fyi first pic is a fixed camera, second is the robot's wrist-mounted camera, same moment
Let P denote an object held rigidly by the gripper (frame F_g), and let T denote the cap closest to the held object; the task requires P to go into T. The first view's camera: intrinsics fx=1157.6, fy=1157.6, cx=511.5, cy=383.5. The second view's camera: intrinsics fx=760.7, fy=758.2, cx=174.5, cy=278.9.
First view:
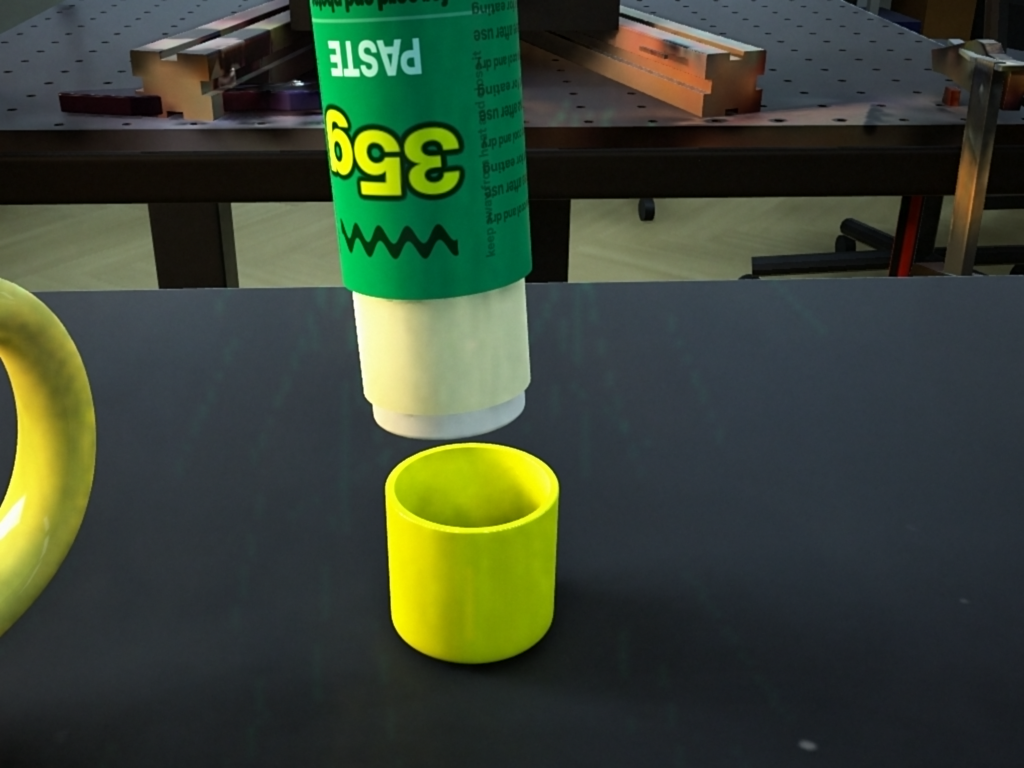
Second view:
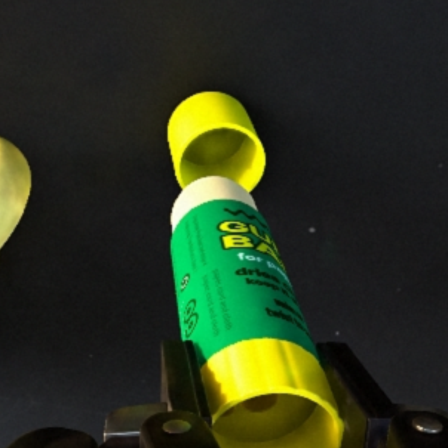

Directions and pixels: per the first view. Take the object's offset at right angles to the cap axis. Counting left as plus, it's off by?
3.7 mm

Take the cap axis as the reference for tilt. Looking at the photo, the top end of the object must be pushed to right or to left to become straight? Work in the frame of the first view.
right

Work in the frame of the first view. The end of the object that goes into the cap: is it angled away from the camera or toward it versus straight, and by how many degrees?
Toward the camera, 5°

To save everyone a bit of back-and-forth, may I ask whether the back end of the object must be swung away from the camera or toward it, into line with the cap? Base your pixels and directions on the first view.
Toward

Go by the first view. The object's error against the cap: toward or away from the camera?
Toward

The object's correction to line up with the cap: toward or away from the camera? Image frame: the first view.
Away

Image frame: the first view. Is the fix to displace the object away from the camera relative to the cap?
Yes
